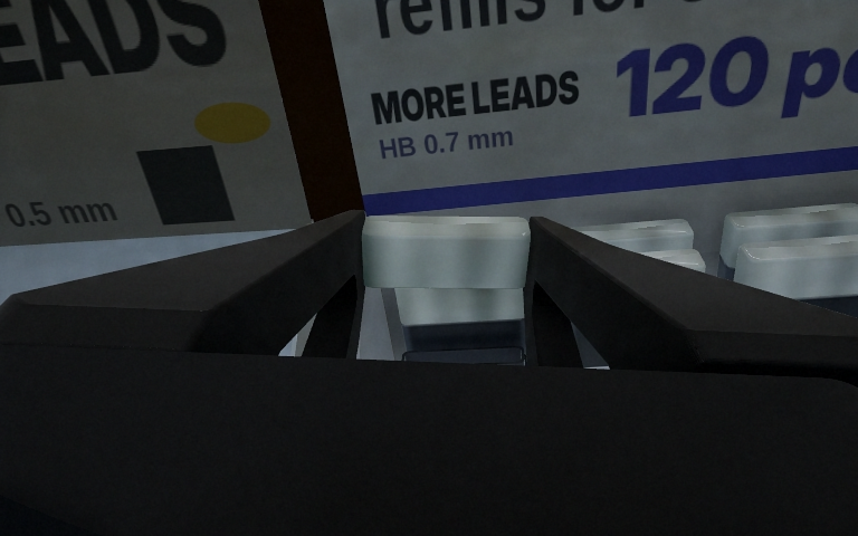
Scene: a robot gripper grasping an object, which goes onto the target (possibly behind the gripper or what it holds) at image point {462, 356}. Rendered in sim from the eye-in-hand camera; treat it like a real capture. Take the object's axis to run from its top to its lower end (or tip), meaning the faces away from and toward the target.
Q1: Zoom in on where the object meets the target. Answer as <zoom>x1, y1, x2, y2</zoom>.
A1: <zoom>230, 176, 590, 536</zoom>
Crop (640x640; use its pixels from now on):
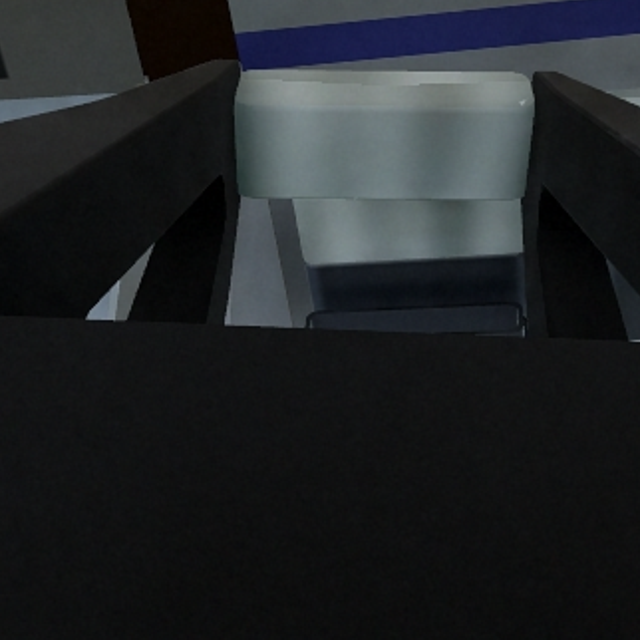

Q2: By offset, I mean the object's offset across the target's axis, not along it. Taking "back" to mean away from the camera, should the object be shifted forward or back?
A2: back

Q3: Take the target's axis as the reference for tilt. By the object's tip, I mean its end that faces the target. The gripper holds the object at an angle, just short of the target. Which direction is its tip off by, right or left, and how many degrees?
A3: Left, 7 degrees

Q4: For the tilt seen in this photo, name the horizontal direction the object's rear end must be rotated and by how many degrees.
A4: Left, 7°

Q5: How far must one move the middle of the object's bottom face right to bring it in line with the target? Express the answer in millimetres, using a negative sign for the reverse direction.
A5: 1.9

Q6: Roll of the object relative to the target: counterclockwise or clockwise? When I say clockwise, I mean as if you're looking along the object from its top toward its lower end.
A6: Counterclockwise

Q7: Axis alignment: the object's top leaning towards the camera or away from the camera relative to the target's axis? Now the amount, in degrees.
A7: 0°

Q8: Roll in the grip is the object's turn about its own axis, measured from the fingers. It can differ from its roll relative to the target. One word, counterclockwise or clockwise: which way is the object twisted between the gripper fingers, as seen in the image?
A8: counterclockwise

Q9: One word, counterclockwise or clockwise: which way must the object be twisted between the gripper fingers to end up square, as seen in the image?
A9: clockwise
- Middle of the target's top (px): (413, 321)
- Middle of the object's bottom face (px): (381, 180)
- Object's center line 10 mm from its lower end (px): (383, 102)
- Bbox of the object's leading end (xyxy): [234, 159, 529, 202]
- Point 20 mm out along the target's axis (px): (399, 203)
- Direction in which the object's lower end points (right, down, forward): [-0.01, 0.84, 0.54]
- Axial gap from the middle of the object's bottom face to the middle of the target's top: 34.4 mm
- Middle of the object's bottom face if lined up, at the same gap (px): (388, 108)
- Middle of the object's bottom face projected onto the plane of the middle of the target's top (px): (408, 402)
